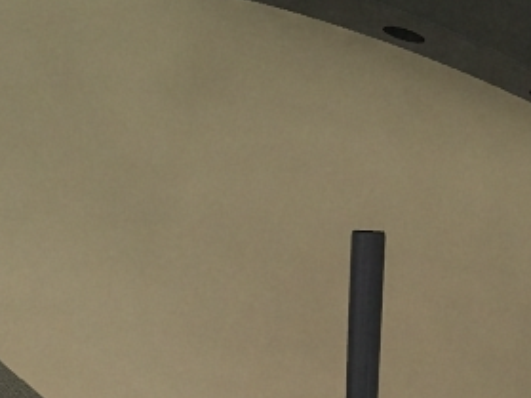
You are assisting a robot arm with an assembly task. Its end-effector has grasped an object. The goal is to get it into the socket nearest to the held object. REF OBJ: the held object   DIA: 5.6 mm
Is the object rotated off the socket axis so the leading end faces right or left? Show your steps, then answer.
Leading end at (368, 230)
20 mm back along its center line: (363, 351)
If it were straight, that would be at (335, 345)
The difference has a component of 28.6 px right
At about 5.95 px/mm, that's 28.6 / 5.95 = 4.8 mm
Its tail end leans asin(4.8 / 20) = 14° that way, so its leading end points left
So: left

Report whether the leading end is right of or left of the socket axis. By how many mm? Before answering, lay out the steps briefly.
Leading end at (368, 230), socket at (403, 34)
Gap along the axis ≈ 32.6 mm
Pushed straight in, it lands at (427, 41)
Its miss has a component of 24.5 px right
Scale that way ≈ 6.31 px/mm
Offset = 24.5 / 6.31 = 3.9 mm
So: 3.9 mm right

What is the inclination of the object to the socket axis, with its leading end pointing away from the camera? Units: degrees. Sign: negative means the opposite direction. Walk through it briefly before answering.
If it were straight, the object would be seen about 95° from end-on
It's seen about 91° from end-on
Its tail end leans 95 - 91 = 4° closer to the camera, so its leading end points farther from the camera
So: +4

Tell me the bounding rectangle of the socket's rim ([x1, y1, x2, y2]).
[382, 26, 425, 43]

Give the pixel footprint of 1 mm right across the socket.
6.3
